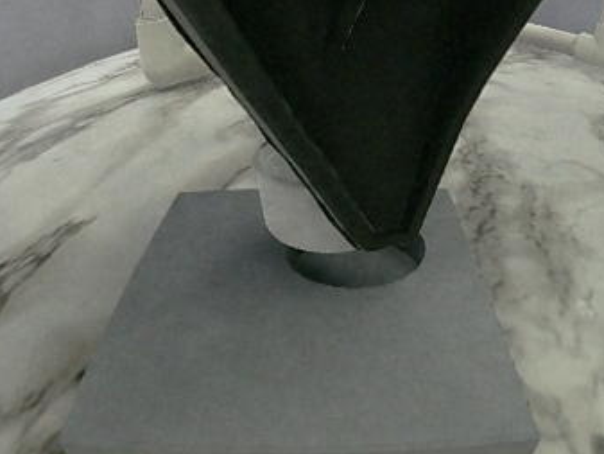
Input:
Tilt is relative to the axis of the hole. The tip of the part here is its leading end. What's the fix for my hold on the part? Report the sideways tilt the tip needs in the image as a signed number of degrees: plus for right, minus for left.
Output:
-3°
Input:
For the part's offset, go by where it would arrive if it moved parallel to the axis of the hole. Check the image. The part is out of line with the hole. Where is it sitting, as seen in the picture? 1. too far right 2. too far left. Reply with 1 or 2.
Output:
2
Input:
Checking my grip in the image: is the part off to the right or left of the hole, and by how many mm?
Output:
Left, 3.9 mm
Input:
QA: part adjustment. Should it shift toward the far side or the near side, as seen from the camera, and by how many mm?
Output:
Far side, 1.9 mm
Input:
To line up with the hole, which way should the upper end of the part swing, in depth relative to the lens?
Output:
Away from the lens
